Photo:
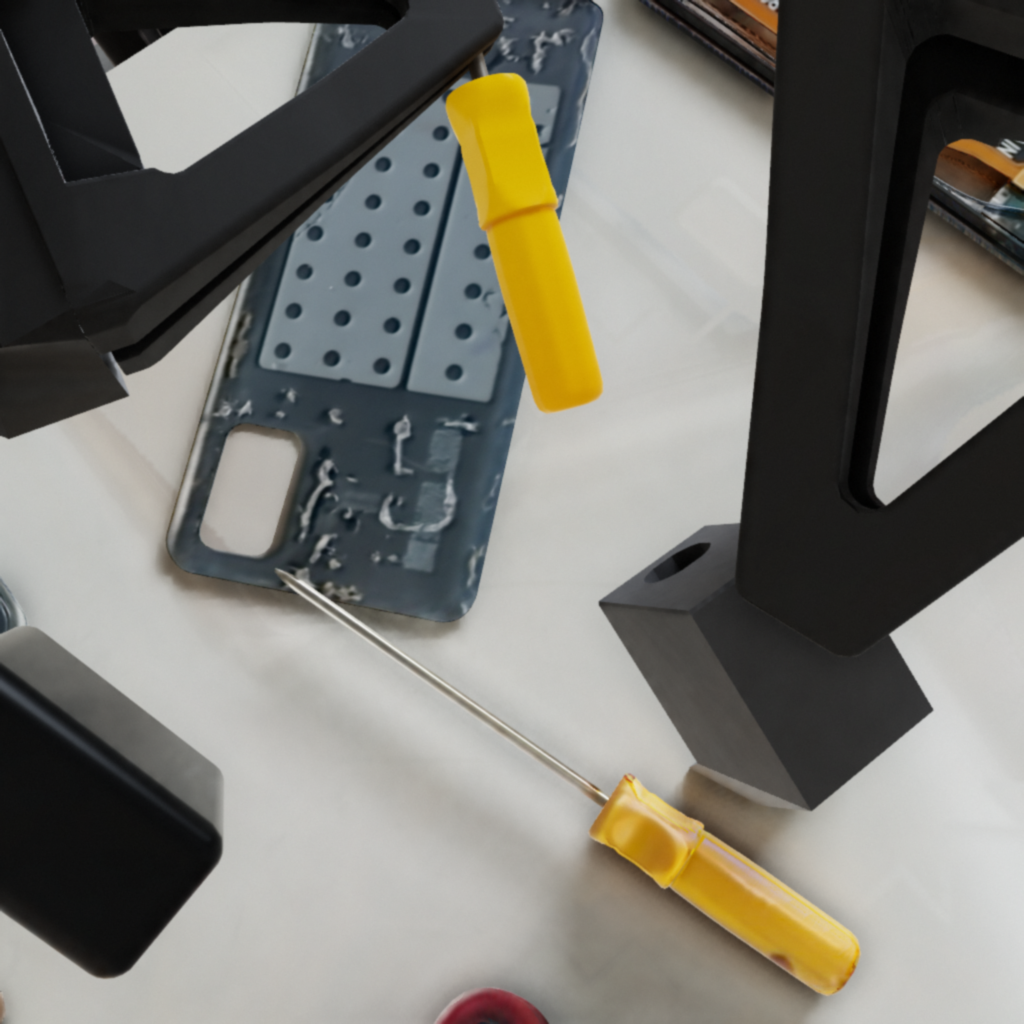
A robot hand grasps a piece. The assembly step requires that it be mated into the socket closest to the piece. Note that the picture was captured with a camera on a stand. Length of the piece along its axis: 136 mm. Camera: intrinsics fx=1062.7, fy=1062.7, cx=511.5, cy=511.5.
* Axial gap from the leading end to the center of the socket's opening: 31 mm
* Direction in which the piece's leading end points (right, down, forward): [0.28, 0.96, 0.07]
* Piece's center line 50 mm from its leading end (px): [485, 98]

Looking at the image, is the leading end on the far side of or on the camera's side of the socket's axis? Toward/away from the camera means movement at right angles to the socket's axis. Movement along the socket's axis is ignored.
Camera's side

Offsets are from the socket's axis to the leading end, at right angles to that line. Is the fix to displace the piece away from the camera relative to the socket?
Yes
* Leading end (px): [573, 407]

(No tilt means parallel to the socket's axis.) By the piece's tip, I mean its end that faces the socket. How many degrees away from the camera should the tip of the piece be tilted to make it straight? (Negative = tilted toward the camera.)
4°

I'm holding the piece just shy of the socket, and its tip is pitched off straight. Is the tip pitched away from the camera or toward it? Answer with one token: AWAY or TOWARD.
TOWARD
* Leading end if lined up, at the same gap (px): [579, 403]
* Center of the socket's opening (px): [676, 562]
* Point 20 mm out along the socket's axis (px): [613, 459]

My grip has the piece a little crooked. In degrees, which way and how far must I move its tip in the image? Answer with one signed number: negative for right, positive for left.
-16°

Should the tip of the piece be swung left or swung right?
It should be swung right.
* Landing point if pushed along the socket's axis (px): [672, 569]
